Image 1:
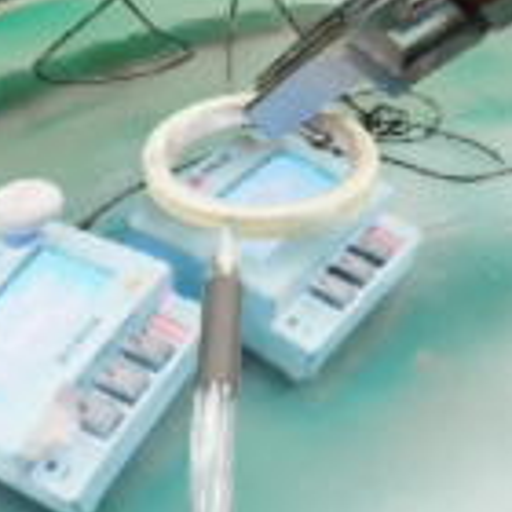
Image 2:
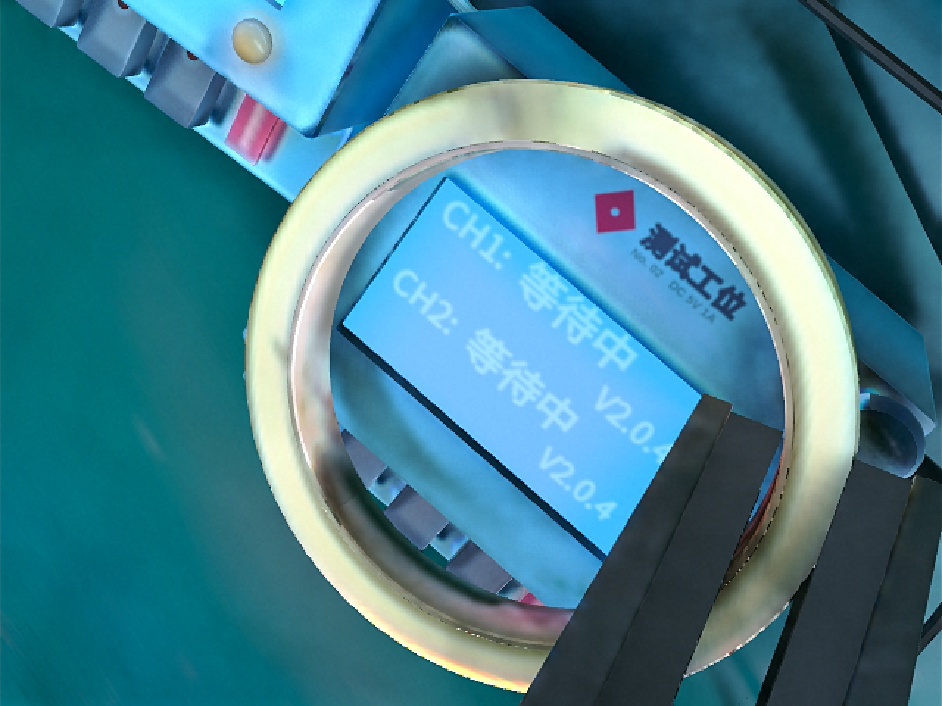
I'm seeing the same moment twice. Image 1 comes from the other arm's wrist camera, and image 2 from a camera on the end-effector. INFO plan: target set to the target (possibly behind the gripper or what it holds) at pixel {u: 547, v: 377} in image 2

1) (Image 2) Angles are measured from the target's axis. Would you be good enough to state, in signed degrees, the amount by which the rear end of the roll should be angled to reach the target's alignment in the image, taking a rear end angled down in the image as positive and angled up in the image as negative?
+7°
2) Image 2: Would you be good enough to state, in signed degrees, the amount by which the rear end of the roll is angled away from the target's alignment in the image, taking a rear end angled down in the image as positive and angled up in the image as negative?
-7°
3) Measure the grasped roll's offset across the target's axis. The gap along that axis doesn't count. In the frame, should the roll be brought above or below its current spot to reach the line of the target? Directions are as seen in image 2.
Below
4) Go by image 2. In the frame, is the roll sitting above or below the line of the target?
Above
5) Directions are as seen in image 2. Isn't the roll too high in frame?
Yes
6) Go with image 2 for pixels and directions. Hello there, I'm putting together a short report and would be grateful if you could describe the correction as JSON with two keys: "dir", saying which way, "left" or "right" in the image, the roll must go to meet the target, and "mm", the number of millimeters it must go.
{"dir": "left", "mm": 3}
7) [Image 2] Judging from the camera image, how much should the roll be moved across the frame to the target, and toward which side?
3 mm toward the left
